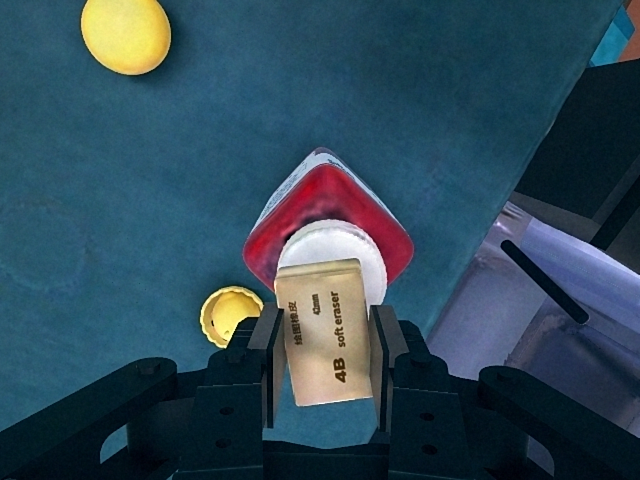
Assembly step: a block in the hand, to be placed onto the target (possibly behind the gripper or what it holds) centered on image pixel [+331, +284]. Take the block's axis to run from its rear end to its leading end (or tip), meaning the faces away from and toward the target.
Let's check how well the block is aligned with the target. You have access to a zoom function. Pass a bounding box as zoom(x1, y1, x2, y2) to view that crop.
zoom(220, 200, 460, 440)
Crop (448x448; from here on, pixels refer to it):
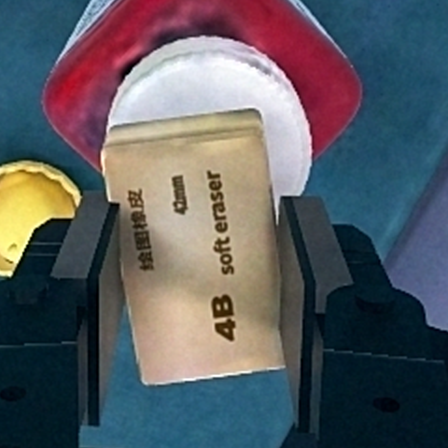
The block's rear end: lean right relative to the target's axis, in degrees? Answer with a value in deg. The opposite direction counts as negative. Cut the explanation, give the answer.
-2
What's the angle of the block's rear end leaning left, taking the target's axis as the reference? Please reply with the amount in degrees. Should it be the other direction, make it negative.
2
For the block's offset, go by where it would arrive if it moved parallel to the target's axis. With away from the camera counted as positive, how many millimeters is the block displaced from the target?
9.4 mm
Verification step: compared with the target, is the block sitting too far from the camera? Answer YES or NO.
YES
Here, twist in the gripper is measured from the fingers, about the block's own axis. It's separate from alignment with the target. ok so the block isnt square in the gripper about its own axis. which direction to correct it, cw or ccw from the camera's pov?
cw
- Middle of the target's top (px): [208, 157]
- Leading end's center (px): [200, 232]
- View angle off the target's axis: 19 degrees
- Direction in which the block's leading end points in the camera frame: [0.02, -0.24, 0.97]
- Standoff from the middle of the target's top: 12.8 mm
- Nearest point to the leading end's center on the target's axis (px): [210, 180]
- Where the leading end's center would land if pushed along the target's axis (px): [199, 205]
